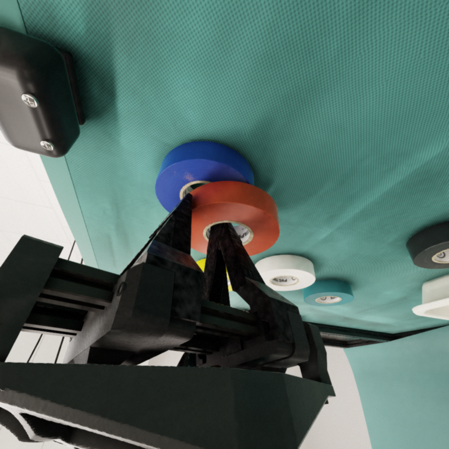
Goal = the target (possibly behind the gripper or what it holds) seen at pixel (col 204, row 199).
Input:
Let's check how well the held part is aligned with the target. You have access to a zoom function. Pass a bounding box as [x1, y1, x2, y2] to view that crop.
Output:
[110, 120, 350, 360]
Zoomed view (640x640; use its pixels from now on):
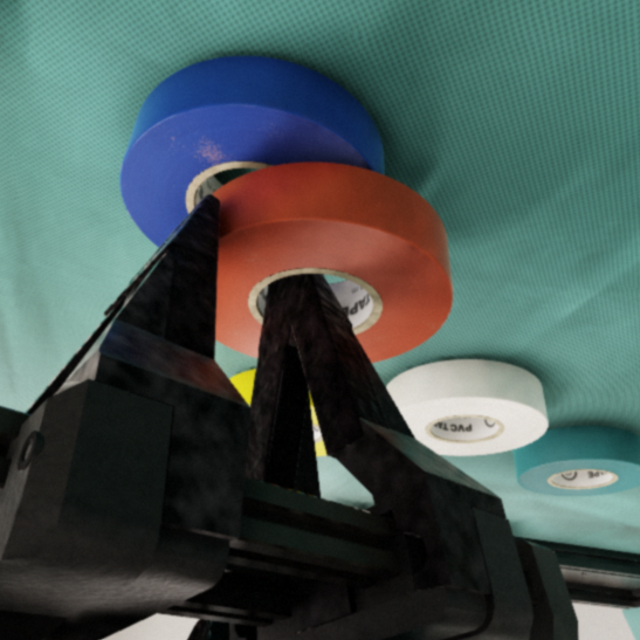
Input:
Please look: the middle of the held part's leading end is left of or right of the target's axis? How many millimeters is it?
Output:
right, 19.8 mm
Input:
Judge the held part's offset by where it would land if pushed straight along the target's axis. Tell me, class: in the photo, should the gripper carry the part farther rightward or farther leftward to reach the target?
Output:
It should carry it farther leftward.
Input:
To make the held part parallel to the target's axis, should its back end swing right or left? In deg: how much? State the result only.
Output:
left, 1 degree
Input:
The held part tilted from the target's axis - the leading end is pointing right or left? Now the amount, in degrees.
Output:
left, 1 degree
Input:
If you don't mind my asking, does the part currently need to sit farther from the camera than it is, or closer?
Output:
closer
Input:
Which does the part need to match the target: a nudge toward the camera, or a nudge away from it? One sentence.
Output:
It needs a nudge toward the camera.
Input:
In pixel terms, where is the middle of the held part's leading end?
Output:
(317, 253)
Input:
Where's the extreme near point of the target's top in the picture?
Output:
(255, 104)
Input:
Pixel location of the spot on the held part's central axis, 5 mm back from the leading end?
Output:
(316, 267)
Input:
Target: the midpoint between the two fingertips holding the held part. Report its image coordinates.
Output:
(240, 242)
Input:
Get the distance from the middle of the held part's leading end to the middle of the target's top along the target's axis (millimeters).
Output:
2.4 mm
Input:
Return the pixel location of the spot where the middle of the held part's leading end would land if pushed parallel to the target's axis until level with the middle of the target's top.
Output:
(317, 247)
